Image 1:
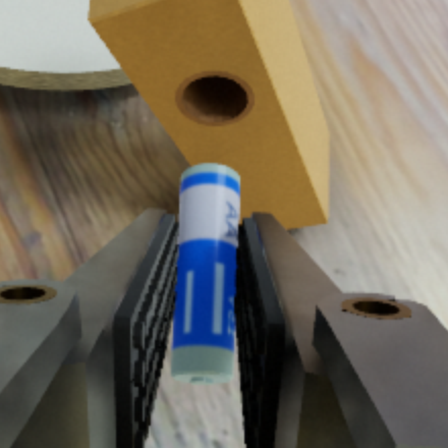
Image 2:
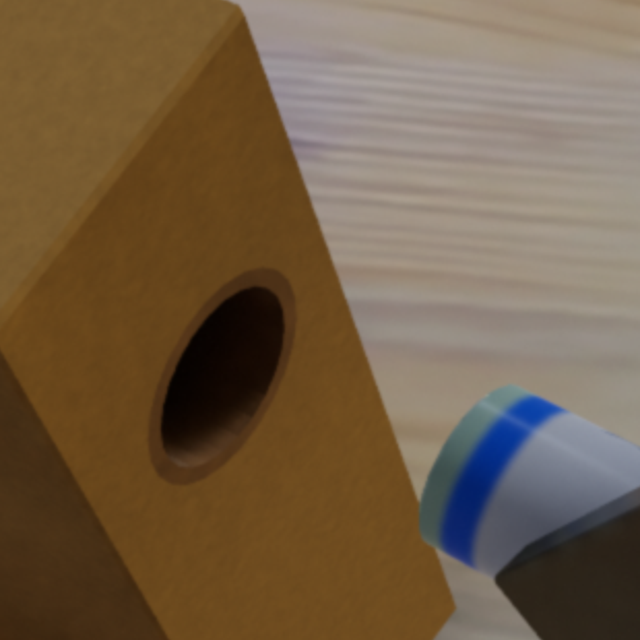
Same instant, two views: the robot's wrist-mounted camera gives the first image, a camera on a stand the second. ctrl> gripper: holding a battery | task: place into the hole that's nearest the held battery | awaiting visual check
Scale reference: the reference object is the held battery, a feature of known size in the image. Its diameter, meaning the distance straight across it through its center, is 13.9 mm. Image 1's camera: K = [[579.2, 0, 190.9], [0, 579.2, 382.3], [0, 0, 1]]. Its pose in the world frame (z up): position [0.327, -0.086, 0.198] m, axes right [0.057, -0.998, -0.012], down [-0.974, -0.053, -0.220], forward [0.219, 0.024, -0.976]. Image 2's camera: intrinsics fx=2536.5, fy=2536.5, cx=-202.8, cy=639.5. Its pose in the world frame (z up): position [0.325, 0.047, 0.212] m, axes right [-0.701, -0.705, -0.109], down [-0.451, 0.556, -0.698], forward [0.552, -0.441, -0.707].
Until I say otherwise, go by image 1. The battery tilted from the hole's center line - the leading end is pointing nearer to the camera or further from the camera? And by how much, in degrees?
Nearer, 3°
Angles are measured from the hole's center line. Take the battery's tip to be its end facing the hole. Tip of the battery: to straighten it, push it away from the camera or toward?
Away
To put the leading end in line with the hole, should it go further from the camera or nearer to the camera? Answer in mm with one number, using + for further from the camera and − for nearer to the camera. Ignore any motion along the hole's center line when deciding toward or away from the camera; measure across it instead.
4
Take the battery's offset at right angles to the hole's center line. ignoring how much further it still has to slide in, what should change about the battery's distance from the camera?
make it farther
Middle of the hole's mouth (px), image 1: (214, 100)
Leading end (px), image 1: (210, 178)
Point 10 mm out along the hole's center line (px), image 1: (212, 135)
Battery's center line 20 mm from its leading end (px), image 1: (207, 258)
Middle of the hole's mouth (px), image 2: (223, 378)
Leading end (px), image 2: (467, 462)
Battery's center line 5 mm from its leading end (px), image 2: (521, 491)
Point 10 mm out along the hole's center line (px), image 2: (320, 426)
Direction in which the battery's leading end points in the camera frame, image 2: [-0.71, -0.48, 0.51]
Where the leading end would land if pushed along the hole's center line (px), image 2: (224, 344)
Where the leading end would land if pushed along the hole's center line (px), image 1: (215, 90)
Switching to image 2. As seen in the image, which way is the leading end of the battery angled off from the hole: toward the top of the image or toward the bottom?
top
